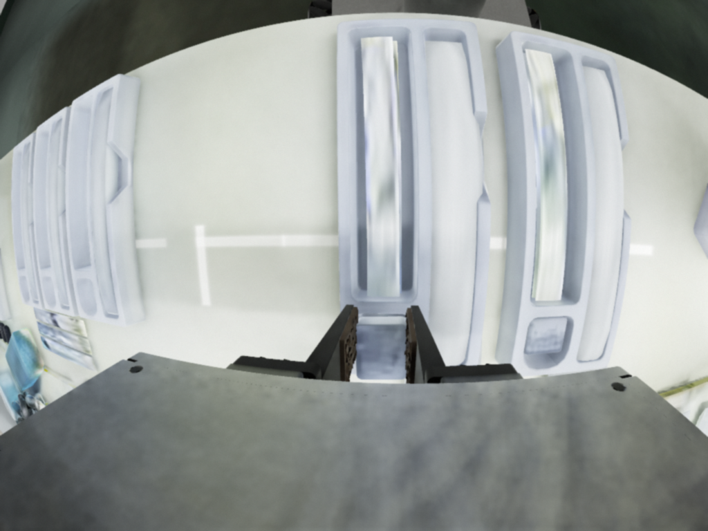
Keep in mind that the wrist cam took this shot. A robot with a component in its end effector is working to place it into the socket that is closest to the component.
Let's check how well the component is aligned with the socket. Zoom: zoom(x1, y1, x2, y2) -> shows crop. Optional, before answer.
zoom(320, 260, 460, 400)
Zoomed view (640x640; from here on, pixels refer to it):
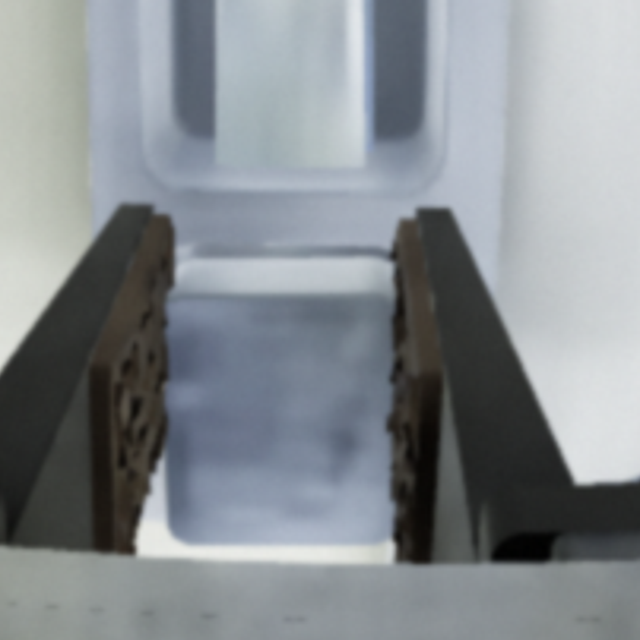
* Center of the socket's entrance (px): (286, 367)
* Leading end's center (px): (286, 376)
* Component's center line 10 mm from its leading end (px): (283, 405)
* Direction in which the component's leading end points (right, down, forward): [0.13, -0.10, 0.99]
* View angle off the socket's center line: 24°
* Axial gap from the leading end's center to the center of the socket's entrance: 17.9 mm
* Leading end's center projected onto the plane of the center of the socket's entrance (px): (293, 322)
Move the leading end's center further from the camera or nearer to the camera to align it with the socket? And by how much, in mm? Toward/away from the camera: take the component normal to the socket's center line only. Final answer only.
Further, 6.9 mm
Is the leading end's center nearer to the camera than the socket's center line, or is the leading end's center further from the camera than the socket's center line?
Nearer
